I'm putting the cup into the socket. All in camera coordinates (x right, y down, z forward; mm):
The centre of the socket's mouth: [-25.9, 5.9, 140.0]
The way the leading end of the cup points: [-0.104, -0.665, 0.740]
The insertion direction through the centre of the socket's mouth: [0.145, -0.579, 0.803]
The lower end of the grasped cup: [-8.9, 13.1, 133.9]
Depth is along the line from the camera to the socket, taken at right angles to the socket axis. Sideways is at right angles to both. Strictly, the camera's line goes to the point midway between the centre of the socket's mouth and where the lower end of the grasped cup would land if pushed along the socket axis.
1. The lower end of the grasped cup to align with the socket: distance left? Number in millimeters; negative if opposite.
17.8
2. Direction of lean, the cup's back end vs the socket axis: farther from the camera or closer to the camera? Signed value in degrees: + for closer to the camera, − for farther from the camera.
-0.9
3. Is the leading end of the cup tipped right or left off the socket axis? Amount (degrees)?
15.6 deg left
